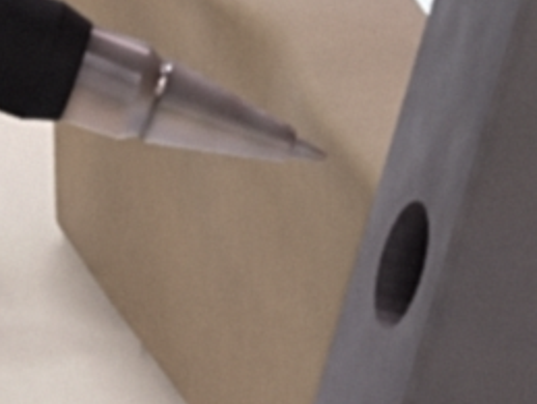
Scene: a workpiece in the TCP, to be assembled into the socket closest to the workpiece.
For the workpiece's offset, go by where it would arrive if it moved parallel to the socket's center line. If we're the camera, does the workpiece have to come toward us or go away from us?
away from us

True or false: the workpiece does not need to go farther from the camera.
False

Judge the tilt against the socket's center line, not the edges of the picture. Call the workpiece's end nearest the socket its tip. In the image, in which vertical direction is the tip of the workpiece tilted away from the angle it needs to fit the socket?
Down

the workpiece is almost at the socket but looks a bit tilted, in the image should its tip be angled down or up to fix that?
its tip should be angled up.

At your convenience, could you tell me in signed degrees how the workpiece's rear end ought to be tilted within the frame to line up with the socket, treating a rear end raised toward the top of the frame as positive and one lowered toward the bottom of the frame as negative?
-4°

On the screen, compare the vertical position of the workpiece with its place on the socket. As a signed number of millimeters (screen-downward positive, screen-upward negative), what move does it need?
+7.1 mm

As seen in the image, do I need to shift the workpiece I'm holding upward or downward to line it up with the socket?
downward

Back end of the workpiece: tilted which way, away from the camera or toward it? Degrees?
Away from the camera, 12°
